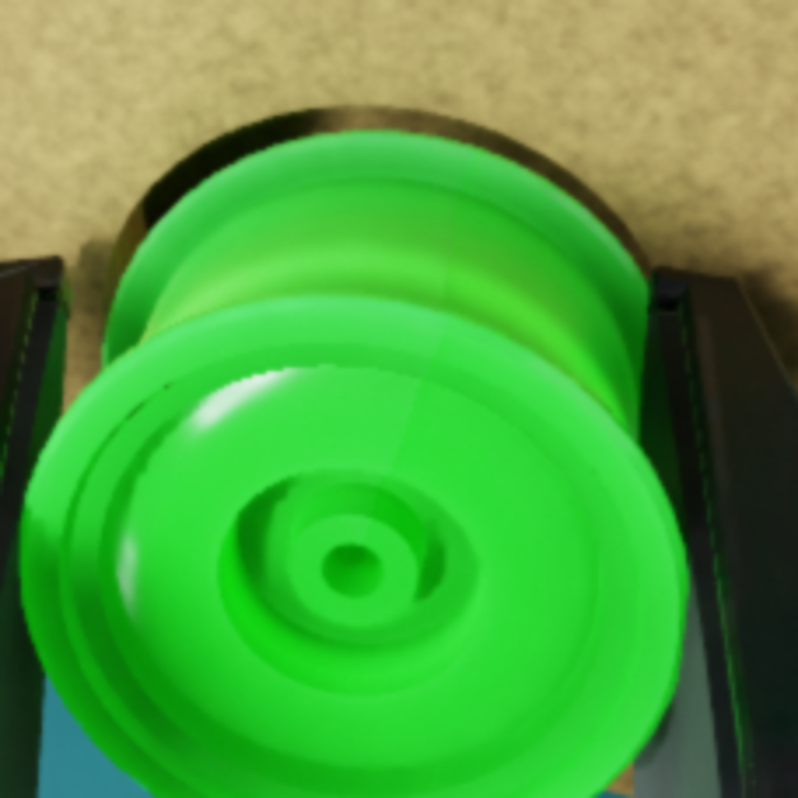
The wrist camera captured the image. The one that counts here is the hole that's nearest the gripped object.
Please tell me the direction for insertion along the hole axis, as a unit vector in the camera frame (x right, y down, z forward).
[0.13, -0.50, 0.85]
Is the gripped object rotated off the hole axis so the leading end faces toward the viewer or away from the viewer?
away
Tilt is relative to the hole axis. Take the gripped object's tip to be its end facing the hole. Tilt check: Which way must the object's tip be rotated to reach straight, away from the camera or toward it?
The tip must be rotated 9.8° toward the camera.
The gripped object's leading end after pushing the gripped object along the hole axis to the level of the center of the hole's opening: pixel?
(393, 352)
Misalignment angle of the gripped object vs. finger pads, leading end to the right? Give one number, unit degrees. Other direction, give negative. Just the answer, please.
4.7
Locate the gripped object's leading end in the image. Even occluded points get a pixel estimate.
(387, 391)
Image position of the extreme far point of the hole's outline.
(347, 553)
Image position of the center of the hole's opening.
(382, 347)
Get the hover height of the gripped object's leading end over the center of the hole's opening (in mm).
4
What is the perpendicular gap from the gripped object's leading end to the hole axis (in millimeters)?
1
